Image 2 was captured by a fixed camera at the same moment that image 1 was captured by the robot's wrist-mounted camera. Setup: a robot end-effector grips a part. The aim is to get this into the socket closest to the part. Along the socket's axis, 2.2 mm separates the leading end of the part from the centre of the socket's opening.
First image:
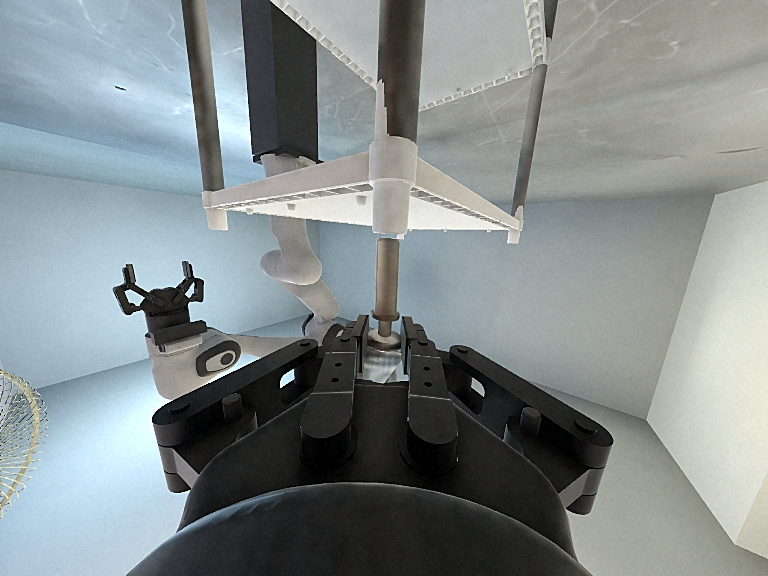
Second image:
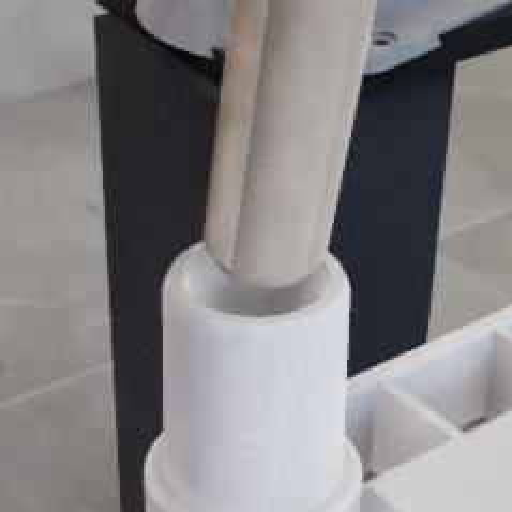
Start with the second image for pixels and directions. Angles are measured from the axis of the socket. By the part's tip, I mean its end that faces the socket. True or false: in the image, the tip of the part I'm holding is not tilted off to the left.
False
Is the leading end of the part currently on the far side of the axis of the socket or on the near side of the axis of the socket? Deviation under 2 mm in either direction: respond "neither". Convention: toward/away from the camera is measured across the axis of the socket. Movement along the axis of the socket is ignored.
neither
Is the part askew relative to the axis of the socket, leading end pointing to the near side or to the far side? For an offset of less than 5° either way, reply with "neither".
neither
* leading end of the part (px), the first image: (388, 237)
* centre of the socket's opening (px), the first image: (389, 233)
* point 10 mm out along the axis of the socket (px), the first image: (388, 250)
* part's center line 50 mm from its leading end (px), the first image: (382, 315)
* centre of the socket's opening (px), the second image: (256, 275)
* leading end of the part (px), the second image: (259, 261)
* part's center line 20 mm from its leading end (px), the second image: (284, 86)
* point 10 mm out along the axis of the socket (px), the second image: (257, 192)
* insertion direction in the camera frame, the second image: [0.01, 0.78, 0.63]
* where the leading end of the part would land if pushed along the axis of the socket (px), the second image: (259, 279)
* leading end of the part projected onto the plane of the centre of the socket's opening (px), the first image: (388, 233)
